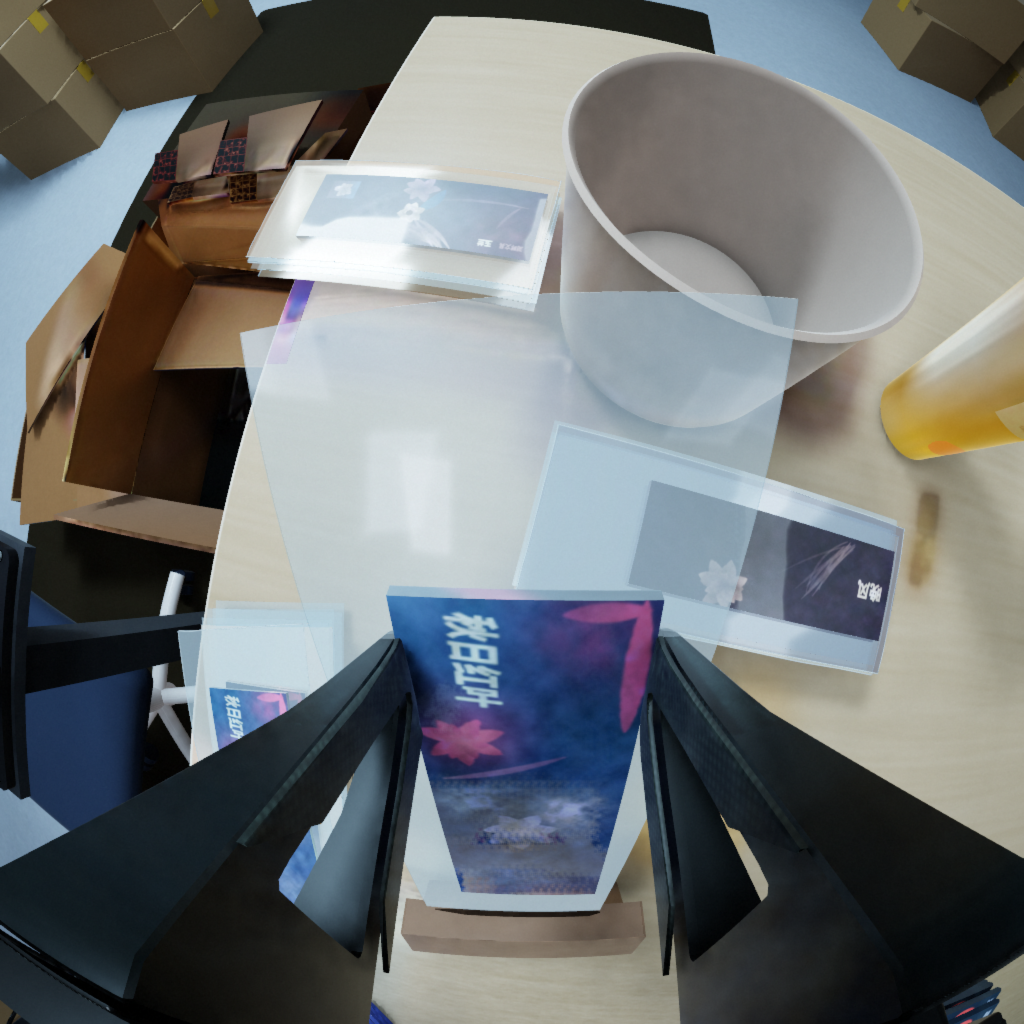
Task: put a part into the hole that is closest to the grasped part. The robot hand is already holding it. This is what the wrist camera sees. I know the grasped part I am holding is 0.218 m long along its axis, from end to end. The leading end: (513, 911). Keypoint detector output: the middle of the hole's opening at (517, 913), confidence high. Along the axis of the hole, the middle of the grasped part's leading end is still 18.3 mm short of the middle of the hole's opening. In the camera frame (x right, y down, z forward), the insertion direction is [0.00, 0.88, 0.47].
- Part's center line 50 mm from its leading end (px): (513, 868)
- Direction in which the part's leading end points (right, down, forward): [0.00, 0.88, 0.48]
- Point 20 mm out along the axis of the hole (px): (517, 900)
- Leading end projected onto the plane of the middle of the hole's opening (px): (513, 922)
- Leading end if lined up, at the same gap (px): (517, 901)
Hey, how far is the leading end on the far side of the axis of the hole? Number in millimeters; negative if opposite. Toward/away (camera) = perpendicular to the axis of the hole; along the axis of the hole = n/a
-4.6
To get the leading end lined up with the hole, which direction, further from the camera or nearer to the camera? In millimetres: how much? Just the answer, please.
Further, 4.6 mm
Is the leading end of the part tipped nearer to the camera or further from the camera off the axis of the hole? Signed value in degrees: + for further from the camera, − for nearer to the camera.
0
